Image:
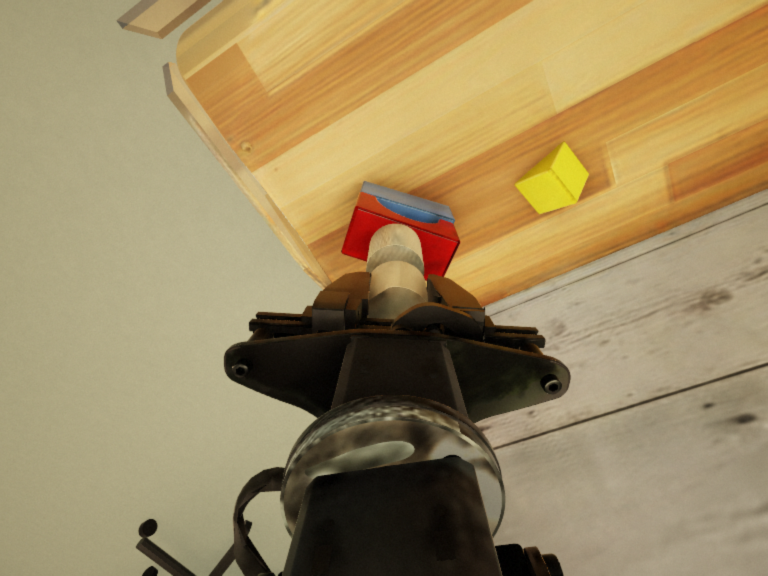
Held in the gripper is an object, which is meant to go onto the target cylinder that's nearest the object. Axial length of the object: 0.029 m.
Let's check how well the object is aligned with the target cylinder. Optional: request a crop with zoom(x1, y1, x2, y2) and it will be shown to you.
zoom(300, 210, 440, 350)
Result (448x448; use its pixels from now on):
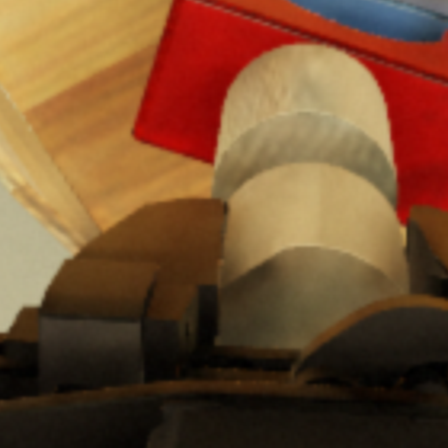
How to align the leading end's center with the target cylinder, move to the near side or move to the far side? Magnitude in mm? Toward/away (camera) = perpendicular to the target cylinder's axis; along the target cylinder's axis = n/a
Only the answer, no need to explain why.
5.0 mm to the near side
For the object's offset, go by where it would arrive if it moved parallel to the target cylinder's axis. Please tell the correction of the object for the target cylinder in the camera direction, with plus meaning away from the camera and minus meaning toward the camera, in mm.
-5.0 mm
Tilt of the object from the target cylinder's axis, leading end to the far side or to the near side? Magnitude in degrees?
5 degrees to the far side
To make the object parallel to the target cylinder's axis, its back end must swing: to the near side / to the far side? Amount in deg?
5 degrees to the far side
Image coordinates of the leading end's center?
(307, 251)
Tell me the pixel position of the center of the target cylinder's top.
(304, 198)
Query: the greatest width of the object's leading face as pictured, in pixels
192
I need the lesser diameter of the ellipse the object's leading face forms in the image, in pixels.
174
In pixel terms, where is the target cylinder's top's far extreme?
(304, 280)
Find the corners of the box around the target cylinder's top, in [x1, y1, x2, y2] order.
[211, 111, 398, 279]
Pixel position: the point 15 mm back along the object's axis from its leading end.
(307, 297)
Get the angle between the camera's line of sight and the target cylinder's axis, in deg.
27
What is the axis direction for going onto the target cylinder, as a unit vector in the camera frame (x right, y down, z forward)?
[0.03, -0.49, 0.87]
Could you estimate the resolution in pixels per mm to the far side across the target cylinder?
5.9
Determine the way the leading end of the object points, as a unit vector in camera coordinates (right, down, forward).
[0.03, -0.41, 0.91]
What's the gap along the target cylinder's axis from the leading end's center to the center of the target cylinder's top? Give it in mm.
7.3 mm
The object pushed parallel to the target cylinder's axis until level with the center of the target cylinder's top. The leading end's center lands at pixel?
(307, 228)
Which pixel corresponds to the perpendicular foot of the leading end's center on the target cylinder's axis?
(304, 221)
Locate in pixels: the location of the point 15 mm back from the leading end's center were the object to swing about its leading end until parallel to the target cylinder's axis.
(307, 305)
